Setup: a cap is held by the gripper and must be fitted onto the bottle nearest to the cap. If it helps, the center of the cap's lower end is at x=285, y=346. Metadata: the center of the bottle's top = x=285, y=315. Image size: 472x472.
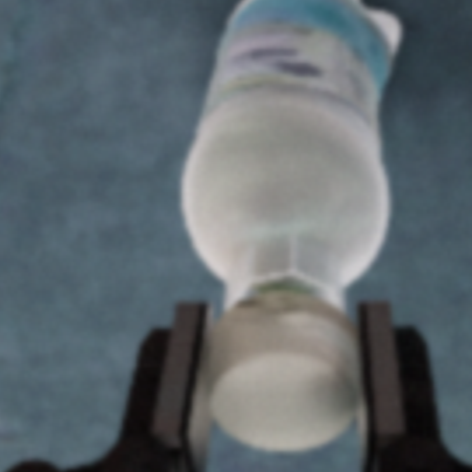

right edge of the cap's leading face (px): x=359, y=349
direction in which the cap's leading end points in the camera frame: [0.02, -0.66, 0.75]
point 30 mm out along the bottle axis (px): x=281, y=421
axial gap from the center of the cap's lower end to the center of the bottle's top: 7.6 mm
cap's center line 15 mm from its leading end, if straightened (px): x=283, y=399
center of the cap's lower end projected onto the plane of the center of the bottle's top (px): x=286, y=322
